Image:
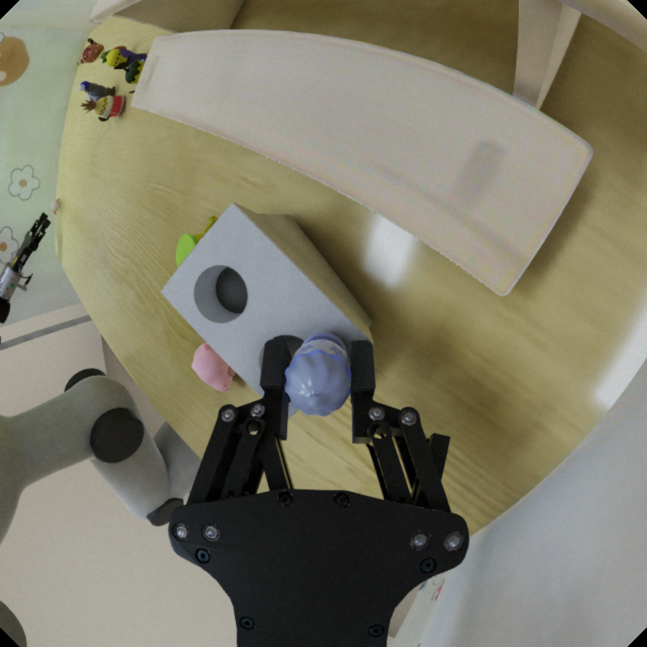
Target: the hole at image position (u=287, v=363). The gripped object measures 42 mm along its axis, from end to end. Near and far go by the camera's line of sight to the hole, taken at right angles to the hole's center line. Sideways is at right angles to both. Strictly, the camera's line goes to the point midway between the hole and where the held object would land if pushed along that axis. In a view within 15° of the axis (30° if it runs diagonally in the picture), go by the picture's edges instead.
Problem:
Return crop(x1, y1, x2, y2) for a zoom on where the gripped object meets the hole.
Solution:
crop(200, 260, 410, 470)
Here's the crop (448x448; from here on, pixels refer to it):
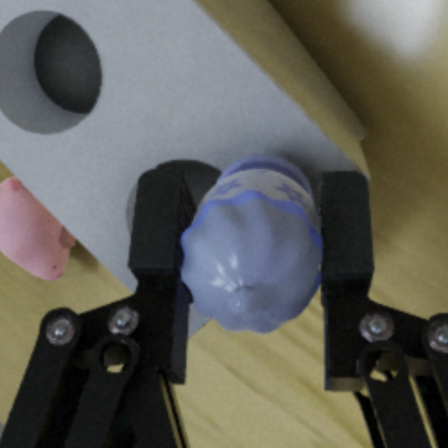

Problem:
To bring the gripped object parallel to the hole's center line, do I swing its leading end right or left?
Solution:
Right

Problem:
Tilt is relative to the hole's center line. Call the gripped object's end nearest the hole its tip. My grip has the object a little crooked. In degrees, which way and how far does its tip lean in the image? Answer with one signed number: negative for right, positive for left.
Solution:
2°

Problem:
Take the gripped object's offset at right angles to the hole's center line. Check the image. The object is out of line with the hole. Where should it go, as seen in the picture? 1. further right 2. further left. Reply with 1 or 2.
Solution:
2

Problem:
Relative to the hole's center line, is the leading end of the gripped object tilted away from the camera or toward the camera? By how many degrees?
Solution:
Toward, 3°

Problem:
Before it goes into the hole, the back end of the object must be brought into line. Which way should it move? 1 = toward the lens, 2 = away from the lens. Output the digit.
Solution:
1

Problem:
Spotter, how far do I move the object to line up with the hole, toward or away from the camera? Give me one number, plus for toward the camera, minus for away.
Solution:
-12 mm

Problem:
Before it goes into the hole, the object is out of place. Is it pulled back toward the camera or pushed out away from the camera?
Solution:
Pulled back

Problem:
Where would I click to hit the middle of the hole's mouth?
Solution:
(187, 220)

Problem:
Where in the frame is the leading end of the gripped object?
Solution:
(263, 200)

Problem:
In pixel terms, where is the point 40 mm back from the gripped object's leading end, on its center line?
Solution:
(244, 301)

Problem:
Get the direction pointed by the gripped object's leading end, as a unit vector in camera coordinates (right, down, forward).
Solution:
[0.07, -0.27, 0.96]

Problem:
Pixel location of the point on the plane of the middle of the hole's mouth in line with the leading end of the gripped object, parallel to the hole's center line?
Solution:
(264, 196)

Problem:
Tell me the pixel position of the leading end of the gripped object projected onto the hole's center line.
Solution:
(184, 225)
